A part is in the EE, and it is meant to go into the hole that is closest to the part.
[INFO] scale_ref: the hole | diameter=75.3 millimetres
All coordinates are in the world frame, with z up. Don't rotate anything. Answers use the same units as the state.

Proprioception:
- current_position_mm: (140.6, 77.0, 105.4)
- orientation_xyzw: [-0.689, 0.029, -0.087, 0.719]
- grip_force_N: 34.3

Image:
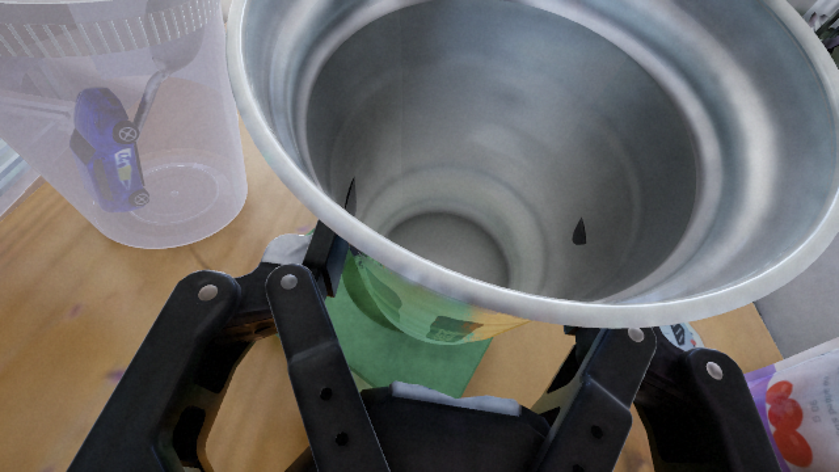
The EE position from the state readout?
(140.6, 77.0, 105.4)
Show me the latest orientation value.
[-0.689, 0.029, -0.087, 0.719]
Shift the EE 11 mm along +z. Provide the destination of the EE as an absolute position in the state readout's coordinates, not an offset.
(140.6, 77.0, 116.4)
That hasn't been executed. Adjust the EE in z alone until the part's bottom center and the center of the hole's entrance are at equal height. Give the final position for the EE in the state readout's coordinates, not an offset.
(140.6, 77.0, 89.2)
